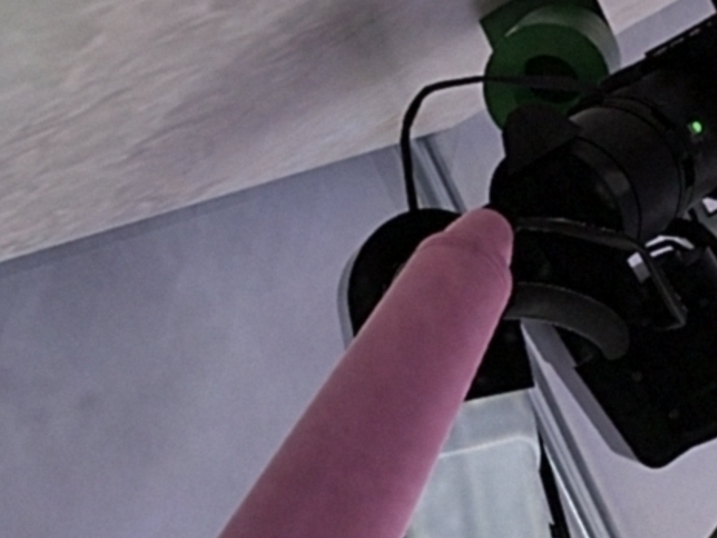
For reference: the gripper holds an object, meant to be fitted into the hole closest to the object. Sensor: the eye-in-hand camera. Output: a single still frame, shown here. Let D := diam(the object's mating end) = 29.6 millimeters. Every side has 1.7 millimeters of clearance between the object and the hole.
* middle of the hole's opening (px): (546, 88)
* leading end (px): (486, 231)
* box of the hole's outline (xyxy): [512, 54, 580, 121]
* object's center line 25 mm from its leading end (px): (463, 273)

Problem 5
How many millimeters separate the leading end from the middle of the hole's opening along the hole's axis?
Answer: Can't tell exactly at this size: probably 181 to 234 mm. A closer look would settle it.
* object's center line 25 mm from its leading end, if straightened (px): (469, 261)
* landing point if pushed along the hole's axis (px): (571, 80)

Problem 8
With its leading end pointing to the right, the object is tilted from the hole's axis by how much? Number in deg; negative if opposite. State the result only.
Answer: 4.0

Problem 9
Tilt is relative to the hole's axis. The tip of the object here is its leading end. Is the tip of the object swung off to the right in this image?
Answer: Yes.

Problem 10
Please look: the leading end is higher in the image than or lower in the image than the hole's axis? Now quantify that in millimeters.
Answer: 4.5 mm higher

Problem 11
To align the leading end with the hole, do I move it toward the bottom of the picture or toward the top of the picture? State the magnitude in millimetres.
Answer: 4.5 mm down

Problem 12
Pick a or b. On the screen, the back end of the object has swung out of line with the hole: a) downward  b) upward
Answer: a
